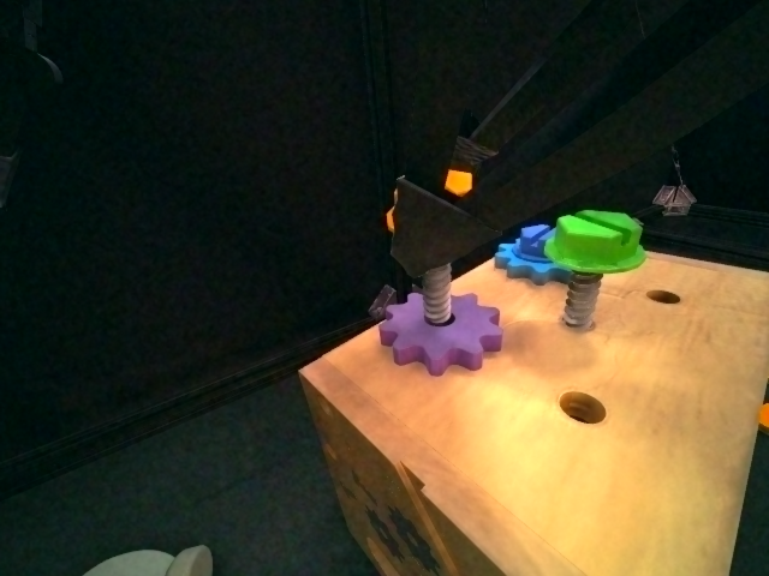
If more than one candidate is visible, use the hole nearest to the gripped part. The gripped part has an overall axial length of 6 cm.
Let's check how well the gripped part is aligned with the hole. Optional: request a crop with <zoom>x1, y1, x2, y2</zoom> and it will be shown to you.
<zoom>350, 220, 480, 350</zoom>
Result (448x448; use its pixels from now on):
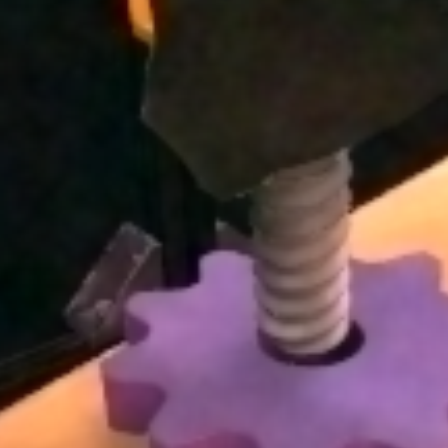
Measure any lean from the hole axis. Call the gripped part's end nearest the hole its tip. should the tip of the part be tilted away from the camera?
no
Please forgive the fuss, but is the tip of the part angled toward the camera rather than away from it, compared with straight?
No
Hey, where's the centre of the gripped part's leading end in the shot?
(306, 325)
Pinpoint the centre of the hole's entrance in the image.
(310, 336)
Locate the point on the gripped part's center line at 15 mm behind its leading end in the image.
(304, 234)
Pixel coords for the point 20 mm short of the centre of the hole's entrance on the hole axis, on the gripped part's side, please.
(306, 197)
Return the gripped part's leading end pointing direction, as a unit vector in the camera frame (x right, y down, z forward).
[0.12, 0.77, 0.62]
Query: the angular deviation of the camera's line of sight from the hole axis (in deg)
57
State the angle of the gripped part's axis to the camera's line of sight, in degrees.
46
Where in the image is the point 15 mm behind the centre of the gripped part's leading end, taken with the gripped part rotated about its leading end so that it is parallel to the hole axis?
(303, 221)
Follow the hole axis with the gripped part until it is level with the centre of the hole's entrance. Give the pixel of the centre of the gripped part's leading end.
(307, 337)
